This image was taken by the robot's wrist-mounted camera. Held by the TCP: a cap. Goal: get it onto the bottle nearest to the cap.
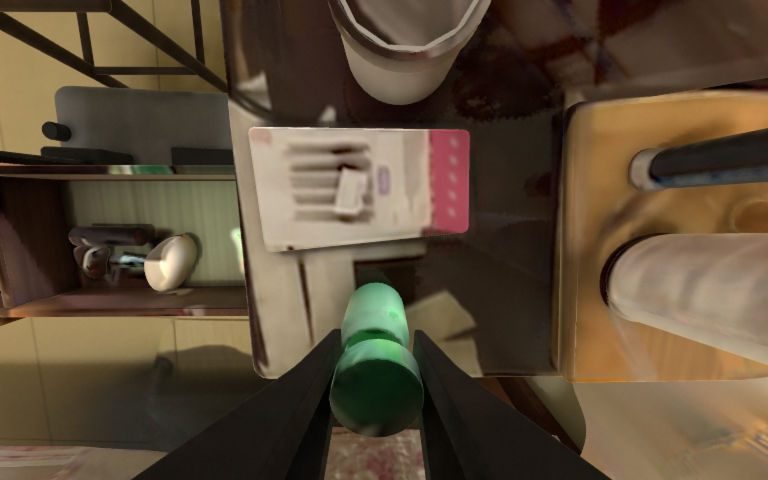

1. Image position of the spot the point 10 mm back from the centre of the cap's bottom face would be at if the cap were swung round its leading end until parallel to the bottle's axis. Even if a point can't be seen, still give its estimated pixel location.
[376, 396]
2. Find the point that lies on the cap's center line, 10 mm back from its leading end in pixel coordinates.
[377, 398]
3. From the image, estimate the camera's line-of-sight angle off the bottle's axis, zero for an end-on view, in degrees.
32
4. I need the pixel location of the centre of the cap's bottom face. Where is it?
[377, 375]
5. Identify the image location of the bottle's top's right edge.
[406, 358]
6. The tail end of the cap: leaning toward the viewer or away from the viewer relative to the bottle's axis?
Away
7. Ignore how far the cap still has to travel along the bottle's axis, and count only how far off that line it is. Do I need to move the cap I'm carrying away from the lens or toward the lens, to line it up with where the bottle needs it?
I need to move it toward the lens.
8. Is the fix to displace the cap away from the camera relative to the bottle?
No
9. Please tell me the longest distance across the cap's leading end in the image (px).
84
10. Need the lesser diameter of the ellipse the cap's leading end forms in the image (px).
72
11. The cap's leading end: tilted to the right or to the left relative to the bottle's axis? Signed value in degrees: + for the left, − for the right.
1
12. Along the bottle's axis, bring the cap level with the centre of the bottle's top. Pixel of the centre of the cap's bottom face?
[377, 361]
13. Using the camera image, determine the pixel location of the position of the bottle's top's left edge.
[339, 356]
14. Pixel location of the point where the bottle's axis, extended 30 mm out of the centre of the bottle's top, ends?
[370, 420]
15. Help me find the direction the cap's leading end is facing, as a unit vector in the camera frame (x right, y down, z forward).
[-0.02, -0.23, 0.97]
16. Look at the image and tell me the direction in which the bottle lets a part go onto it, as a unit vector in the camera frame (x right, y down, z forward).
[-0.01, -0.15, 0.99]
